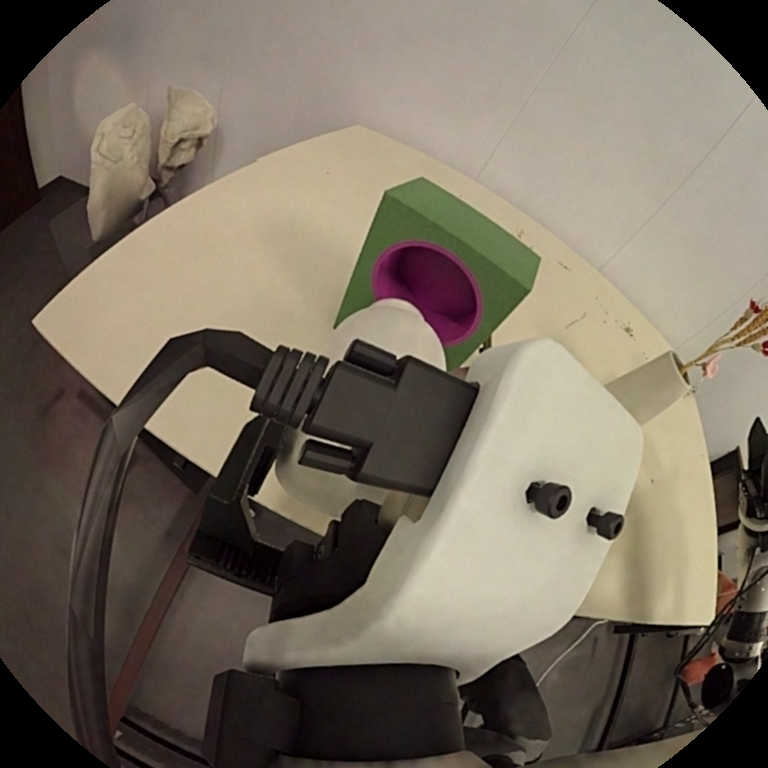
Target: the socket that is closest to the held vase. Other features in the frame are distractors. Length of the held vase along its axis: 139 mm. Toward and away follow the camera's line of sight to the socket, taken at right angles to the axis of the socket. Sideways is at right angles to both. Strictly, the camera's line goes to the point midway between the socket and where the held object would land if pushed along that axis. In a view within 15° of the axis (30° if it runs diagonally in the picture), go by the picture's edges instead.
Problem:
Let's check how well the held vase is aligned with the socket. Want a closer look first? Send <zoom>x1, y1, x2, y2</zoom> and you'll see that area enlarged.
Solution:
<zoom>40, 120, 480, 560</zoom>
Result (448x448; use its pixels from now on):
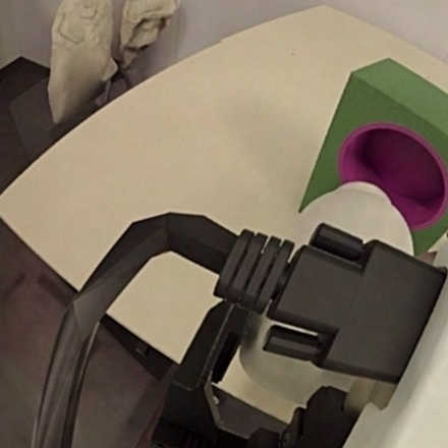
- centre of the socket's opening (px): (391, 180)
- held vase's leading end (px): (360, 208)
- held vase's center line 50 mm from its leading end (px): (349, 254)
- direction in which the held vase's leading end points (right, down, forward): [0.16, -0.70, 0.69]
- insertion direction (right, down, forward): [0.49, -0.65, 0.59]
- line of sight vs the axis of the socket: 38 deg
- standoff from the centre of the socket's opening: 0.9 cm
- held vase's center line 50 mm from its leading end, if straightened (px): (323, 250)
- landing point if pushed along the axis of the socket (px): (366, 202)

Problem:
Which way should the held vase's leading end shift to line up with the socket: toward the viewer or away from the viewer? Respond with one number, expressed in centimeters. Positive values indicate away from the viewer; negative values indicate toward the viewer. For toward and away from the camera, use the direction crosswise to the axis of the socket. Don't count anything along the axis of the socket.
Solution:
-3.1

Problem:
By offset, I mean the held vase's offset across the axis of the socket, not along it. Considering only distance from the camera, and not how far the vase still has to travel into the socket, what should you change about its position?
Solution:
Move it closer to the camera

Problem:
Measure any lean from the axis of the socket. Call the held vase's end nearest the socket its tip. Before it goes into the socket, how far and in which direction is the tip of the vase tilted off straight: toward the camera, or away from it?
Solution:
13° away from the camera

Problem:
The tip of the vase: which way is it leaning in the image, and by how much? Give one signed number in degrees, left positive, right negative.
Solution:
16°

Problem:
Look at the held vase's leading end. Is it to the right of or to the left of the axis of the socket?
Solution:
left

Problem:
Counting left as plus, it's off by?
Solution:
3 mm
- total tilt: 20 deg
